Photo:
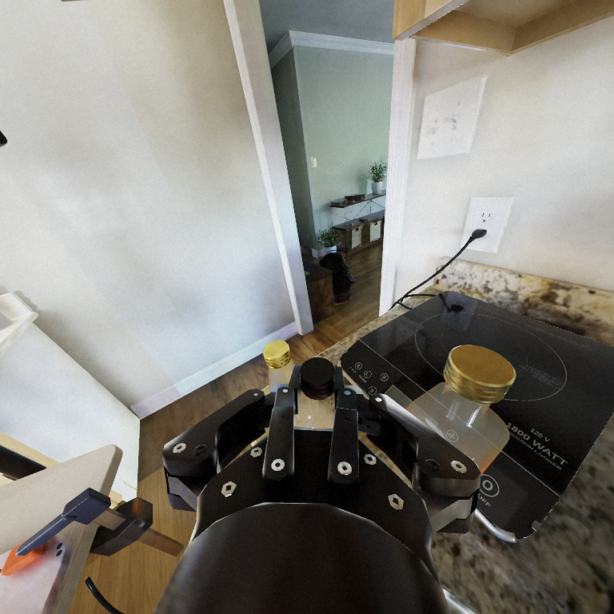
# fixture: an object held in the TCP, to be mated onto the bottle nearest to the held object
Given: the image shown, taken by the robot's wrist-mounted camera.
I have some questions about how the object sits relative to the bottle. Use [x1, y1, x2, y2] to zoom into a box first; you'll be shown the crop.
[270, 320, 370, 420]
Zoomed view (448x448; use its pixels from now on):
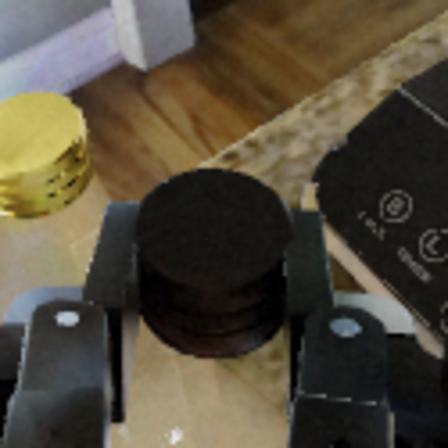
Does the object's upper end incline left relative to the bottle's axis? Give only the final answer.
no
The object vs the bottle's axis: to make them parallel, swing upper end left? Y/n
yes
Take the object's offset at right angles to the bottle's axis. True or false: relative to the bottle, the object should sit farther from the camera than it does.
True
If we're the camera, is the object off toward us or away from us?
toward us
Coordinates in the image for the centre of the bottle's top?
(152, 360)
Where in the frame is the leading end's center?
(213, 289)
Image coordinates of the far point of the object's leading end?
(197, 229)
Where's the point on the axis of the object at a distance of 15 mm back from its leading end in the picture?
(212, 236)
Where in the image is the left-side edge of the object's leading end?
(136, 303)
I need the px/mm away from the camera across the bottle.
4.4
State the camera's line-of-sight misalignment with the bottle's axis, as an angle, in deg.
33.3°
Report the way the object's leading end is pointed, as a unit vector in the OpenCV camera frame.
[0.04, 0.84, 0.53]
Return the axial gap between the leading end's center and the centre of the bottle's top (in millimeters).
24.5 mm
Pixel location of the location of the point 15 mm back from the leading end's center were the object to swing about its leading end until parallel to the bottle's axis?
(204, 238)
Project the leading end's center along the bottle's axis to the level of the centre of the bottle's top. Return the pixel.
(227, 363)
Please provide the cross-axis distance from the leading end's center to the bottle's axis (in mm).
15.7 mm
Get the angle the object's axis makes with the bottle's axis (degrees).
6.2°
